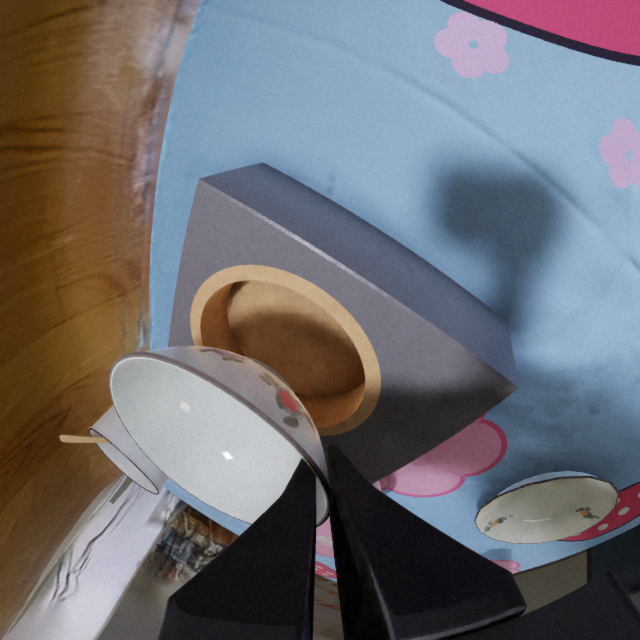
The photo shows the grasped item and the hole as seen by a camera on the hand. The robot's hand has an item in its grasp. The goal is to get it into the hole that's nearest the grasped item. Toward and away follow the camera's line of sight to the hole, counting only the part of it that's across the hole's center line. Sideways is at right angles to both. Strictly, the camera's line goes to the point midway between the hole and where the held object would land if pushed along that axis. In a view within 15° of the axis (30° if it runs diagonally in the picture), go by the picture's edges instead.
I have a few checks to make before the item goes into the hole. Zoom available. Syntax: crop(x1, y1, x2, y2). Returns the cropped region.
crop(130, 210, 460, 540)
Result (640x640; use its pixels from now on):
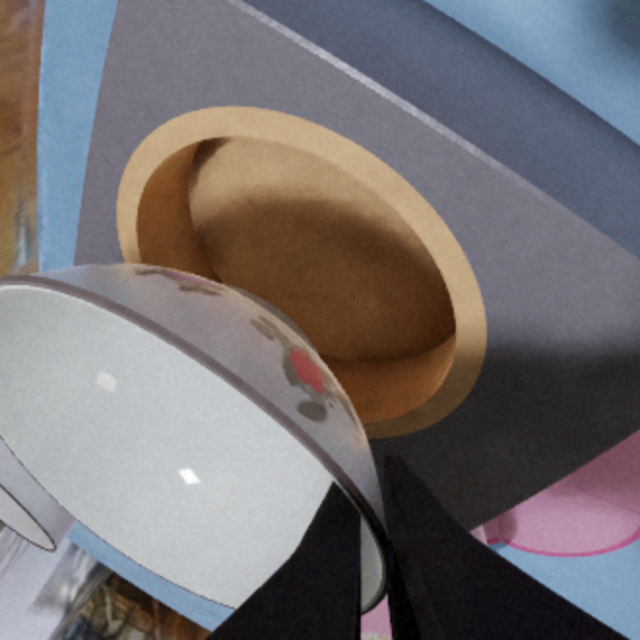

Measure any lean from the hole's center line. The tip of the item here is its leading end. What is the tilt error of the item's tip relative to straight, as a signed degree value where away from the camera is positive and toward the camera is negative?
+3°

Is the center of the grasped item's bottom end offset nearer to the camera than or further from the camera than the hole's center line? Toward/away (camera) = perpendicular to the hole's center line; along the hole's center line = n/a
Further

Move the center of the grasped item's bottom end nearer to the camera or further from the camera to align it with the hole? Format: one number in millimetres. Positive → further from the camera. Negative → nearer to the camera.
-7.1
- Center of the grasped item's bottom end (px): [240, 358]
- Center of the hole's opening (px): [280, 300]
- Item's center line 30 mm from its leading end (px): [166, 462]
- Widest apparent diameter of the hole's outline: 357 px
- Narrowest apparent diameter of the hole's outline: 236 px
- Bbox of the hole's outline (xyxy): [137, 136, 456, 422]
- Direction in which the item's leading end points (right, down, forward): [0.32, -0.48, 0.81]
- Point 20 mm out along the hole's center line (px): [234, 362]
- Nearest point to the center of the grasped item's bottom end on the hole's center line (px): [249, 342]
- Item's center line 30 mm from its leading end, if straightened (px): [163, 464]
